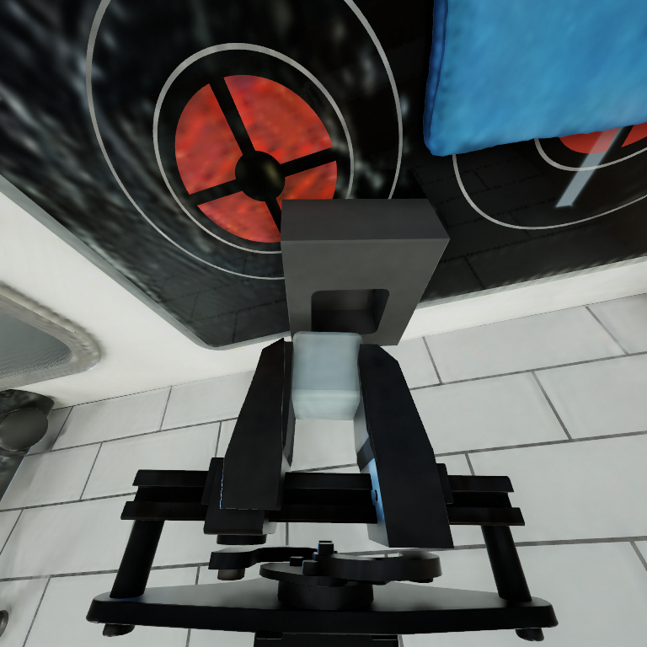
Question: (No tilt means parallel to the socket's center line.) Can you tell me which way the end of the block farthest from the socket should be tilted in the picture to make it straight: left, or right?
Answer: Right
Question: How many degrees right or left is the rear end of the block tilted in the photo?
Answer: 4.7° left.
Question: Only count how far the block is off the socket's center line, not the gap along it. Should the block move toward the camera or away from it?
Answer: toward
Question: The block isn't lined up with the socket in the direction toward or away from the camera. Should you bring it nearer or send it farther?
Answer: Nearer
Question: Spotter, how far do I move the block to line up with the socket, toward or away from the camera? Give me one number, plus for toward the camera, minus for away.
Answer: +1.1 mm
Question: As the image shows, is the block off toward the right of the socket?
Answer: No
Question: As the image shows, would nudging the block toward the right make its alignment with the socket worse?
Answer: No
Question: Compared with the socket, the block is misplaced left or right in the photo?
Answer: Left
